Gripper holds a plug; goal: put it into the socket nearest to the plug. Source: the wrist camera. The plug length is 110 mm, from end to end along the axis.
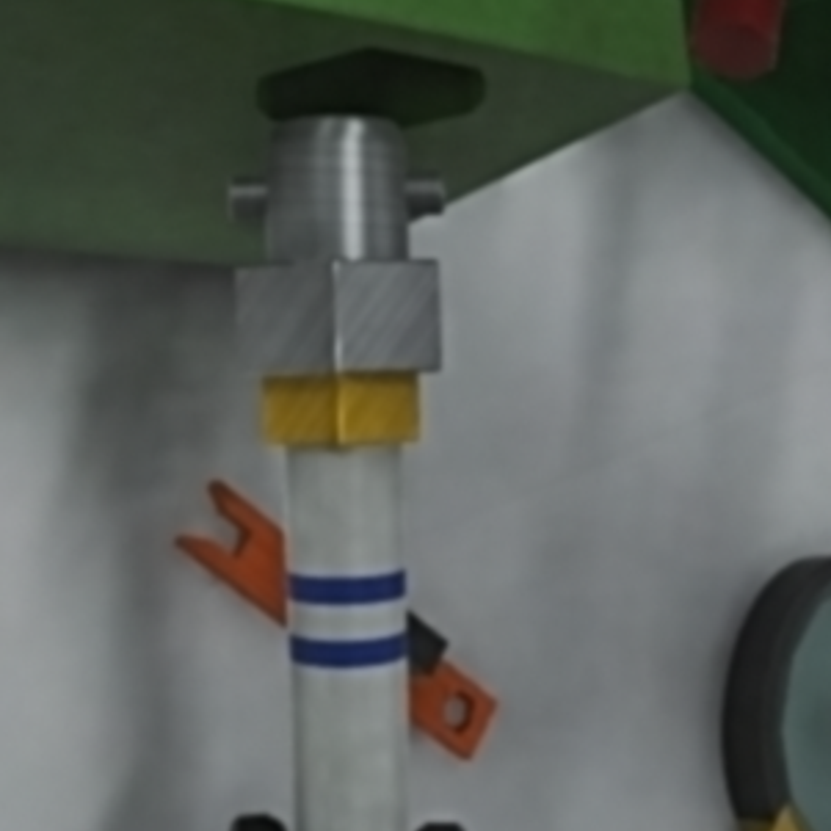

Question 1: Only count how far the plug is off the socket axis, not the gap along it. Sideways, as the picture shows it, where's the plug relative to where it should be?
Too far left

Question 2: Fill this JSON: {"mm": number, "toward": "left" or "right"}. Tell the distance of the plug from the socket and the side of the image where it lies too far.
{"mm": 4, "toward": "left"}

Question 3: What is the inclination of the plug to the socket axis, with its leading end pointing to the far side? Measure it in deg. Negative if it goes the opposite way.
-10

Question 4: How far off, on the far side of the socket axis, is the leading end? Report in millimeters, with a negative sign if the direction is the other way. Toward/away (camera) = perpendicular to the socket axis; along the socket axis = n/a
2

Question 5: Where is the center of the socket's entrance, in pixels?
(370, 95)

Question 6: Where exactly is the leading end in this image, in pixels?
(334, 126)

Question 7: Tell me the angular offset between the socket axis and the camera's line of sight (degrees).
69 degrees

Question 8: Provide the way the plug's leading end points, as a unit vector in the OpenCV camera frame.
[-0.03, -1.00, -0.02]

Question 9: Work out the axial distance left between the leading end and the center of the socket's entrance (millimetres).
3 mm

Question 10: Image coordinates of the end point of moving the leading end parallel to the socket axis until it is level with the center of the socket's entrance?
(333, 101)

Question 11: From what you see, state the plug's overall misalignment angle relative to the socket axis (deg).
10 degrees

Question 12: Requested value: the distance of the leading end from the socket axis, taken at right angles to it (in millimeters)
5 mm
